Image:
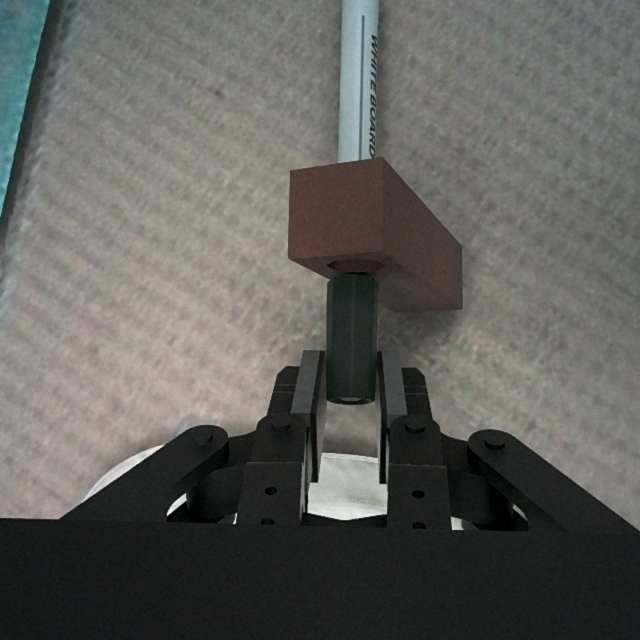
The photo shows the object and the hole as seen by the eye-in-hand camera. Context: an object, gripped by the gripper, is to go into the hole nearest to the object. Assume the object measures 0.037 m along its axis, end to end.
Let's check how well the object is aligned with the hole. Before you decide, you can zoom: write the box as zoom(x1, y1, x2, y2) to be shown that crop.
zoom(230, 200, 480, 450)
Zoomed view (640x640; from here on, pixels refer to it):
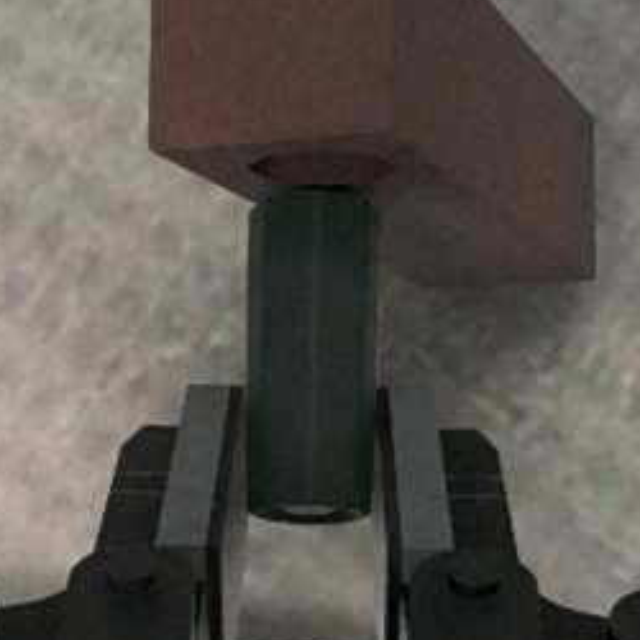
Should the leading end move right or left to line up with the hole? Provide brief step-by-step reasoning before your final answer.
Leading end at [315, 212], hole at [323, 168]
Gap along the axis ≈ 2.5 mm
Pushed straight in, it lands at [315, 192]
Its miss has a component of 7.6 px left
Scale that way ≈ 8.61 px/mm
Offset = 7.6 / 8.61 = 0.9 mm
Final answer: Right
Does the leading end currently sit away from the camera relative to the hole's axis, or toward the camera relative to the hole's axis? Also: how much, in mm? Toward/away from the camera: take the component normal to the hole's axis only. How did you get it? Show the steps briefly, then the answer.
Leading end at [315, 212], hole at [323, 168]
Gap along the axis ≈ 2.5 mm
Pushed straight in, it lands at [315, 192]
Its miss has a component of 23.9 px away from the camera
Scale that way ≈ 1.89 px/mm
Offset = 23.9 / 1.89 = 12.6 mm
Final answer: Away, 12.6 mm
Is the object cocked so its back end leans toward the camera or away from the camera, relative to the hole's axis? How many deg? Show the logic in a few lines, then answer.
If it were straight, the object would be seen about 78° from end-on
It's seen about 69° from end-on
Its back end leans 78 - 69 = 9° toward the camera, so its leading end points away from the camera
Final answer: Toward, 9°
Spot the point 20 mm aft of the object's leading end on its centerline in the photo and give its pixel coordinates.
[311, 373]
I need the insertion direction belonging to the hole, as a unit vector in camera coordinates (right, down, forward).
[0.02, -0.99, 0.15]
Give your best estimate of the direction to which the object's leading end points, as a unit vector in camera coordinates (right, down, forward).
[0.03, -0.95, 0.30]
